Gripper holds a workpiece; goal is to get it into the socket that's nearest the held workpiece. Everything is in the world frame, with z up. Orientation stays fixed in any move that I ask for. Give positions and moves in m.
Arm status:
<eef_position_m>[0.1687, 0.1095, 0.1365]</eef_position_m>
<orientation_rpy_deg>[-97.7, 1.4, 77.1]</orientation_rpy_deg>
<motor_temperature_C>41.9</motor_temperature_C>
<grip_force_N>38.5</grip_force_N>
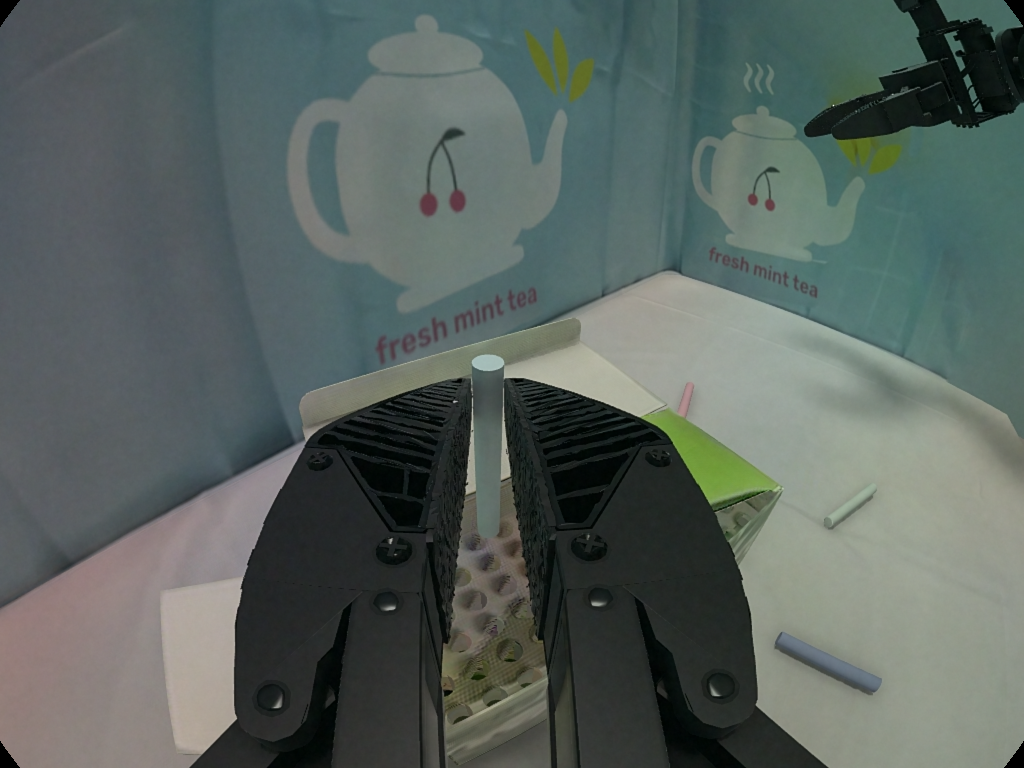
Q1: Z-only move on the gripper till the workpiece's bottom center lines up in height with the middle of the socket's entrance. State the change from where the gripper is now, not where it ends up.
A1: [0.0000, 0.0000, -0.0224]

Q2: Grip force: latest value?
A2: 38.5 N

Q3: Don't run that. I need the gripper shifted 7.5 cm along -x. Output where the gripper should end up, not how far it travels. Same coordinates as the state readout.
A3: [0.0937, 0.1095, 0.1365]
